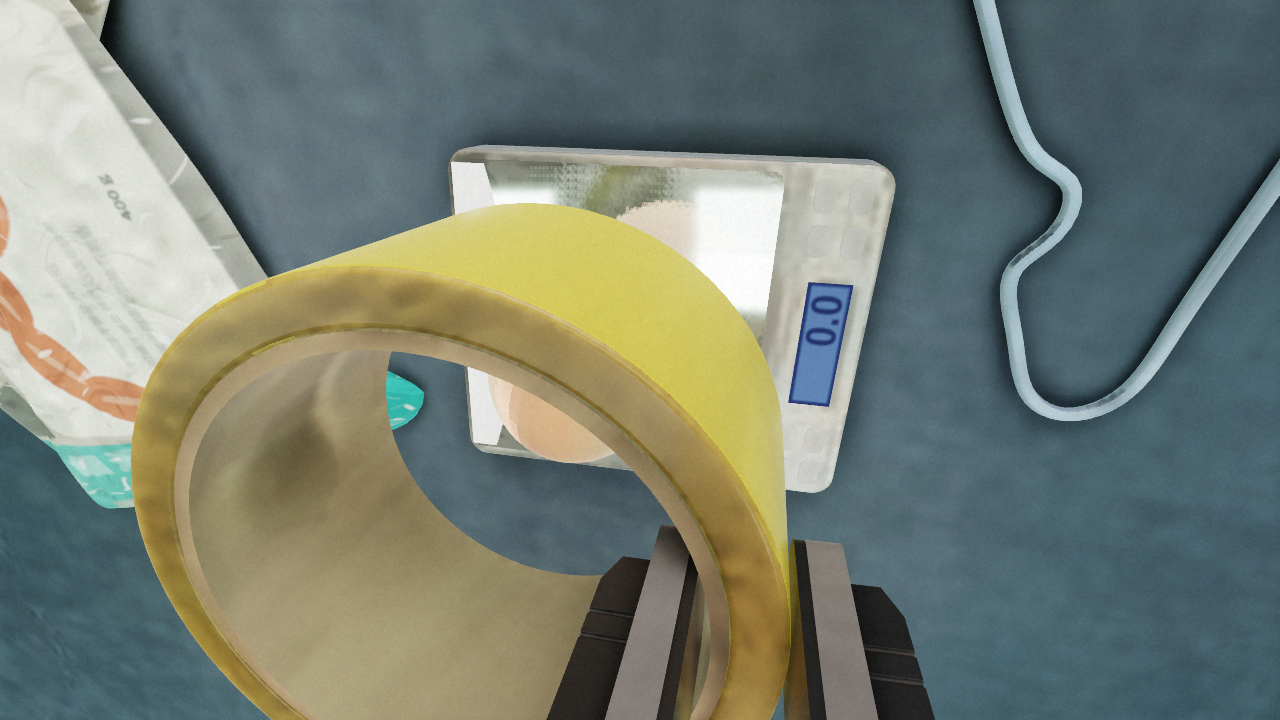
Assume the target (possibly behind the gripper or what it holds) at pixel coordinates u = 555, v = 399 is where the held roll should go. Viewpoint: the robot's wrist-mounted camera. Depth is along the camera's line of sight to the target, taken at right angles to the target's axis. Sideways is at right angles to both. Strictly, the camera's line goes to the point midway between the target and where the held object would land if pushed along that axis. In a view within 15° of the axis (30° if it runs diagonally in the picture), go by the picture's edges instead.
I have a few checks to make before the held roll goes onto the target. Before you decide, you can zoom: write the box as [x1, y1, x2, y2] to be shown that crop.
[220, 60, 880, 720]
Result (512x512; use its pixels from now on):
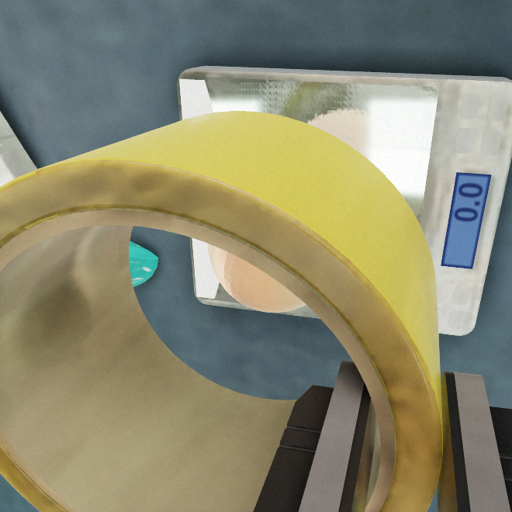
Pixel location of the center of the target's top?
(260,263)
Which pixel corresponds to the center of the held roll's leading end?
(256,289)
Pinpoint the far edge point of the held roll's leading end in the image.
(188,394)
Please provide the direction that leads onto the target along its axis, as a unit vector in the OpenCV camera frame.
[0.18, -0.40, 0.90]
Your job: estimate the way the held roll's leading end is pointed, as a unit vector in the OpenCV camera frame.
[0.19, -0.38, 0.90]
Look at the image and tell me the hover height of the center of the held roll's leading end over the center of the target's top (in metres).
0.0085
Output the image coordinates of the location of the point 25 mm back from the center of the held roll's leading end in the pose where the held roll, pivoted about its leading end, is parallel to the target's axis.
(224,341)
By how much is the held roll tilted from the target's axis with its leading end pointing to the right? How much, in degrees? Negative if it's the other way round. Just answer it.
1
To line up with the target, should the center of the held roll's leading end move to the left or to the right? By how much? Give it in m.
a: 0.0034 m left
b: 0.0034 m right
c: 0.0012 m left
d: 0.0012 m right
a
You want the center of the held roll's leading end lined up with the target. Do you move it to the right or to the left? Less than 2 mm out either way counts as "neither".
left
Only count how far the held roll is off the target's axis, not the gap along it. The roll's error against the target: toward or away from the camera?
Away
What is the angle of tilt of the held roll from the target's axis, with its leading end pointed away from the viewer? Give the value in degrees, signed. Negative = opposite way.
1
